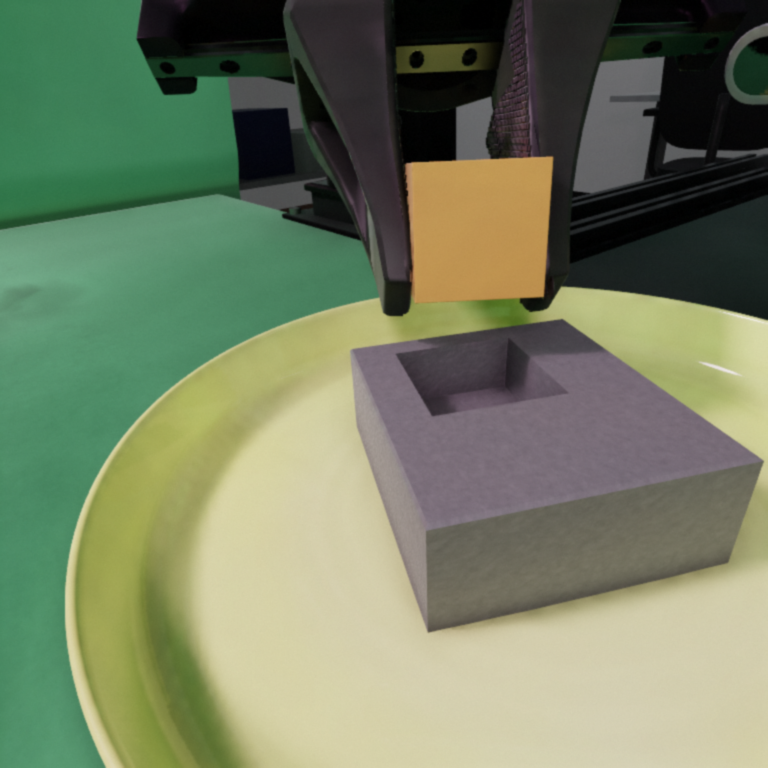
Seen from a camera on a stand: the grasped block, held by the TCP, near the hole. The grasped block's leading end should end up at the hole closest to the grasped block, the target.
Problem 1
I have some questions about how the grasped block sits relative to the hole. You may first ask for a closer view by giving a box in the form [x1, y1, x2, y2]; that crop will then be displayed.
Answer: [300, 90, 740, 530]
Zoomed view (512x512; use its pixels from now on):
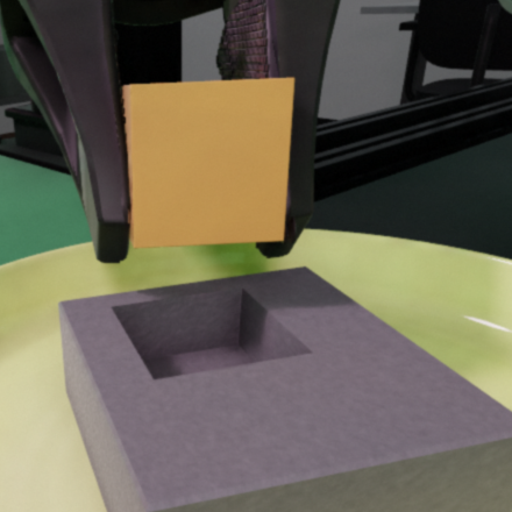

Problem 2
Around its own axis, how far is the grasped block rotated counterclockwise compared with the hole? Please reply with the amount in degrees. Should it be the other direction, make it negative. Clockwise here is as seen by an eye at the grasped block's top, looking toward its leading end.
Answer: -10

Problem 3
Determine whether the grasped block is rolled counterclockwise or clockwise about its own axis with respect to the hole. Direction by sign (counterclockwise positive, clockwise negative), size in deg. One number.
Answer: -10

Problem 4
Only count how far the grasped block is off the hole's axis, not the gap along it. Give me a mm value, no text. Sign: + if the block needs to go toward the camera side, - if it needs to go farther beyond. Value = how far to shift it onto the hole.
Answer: 18.5

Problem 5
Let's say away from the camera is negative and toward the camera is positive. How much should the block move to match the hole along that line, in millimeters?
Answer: +18.5 mm

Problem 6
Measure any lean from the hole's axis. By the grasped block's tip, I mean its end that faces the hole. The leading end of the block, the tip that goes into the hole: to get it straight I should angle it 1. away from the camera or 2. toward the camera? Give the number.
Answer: 1

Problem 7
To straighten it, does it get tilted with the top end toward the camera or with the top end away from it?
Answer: Top toward

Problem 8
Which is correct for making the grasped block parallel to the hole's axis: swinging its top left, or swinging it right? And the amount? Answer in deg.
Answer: right, 1°

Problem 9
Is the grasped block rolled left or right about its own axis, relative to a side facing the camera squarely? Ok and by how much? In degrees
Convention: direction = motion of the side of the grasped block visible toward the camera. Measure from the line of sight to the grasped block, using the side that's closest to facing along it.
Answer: right, 11°
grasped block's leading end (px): [194, 229]
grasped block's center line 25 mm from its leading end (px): [196, 107]
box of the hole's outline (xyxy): [110, 287, 313, 379]
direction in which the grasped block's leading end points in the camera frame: [0.04, 0.93, 0.36]
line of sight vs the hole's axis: 62°

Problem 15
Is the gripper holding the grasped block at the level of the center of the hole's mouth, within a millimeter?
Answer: no
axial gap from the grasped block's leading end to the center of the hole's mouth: 14.3 mm
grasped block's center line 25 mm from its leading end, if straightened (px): [197, 108]
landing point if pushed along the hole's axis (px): [193, 289]
